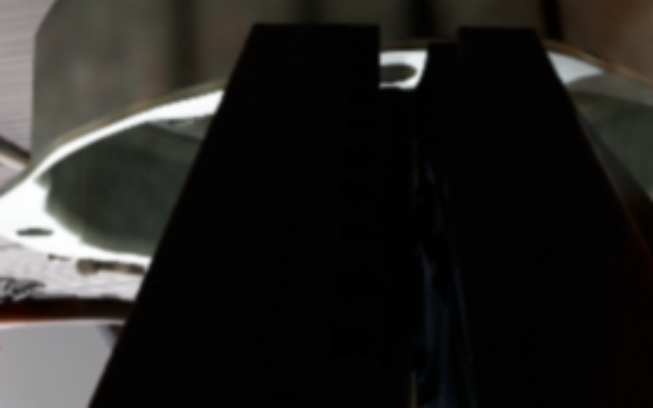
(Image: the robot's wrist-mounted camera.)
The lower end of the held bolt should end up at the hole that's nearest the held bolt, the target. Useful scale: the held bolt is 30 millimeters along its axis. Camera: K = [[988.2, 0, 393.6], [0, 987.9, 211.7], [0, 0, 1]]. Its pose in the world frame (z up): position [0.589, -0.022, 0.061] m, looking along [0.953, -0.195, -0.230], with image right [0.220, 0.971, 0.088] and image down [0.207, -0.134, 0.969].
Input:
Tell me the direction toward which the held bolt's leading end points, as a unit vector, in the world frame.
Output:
[0.02, 0.09, -1.00]
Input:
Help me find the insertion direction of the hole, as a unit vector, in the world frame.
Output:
[0.00, 0.00, -1.00]
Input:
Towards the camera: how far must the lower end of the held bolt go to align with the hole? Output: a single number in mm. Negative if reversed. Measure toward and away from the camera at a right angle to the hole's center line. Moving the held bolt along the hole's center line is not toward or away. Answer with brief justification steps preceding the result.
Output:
Leading end at (390, 91), hole at (391, 73)
Gap along the axis ≈ 2.9 mm
Pushed straight in, it lands at (387, 59)
Its miss has a component of 14.3 px towards the camera
Scale that way ≈ 4.33 px/mm
Offset = 14.3 / 4.33 = 3.3 mm
So: -3.3
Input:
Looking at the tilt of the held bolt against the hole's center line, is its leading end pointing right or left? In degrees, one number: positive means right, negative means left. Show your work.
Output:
Leading end at (390, 91)
20 mm back along its center line: (389, 330)
If it were straight, that would be at (412, 329)
The difference has a component of 23.7 px left
At about 12.61 px/mm, that's 23.7 / 12.61 = 1.9 mm
Its back end leans asin(1.9 / 20) = 5° that way, so its leading end points right
So: +5
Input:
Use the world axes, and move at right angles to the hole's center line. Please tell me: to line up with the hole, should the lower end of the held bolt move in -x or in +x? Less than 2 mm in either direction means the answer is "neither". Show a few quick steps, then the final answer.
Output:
Move right ≈ 0.2 mm, along [0.19, 0.98, 0.00]
Move away from the camera ≈ 3.3 mm, along [0.98, -0.19, 0.00]
x: 0.2 × 0.19 + 3.3 × 0.98 = 3.3 mm
So: +x
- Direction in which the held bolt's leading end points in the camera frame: [0.01, -0.97, 0.23]
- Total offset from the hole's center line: 3.3 mm
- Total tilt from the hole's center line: 5 degrees
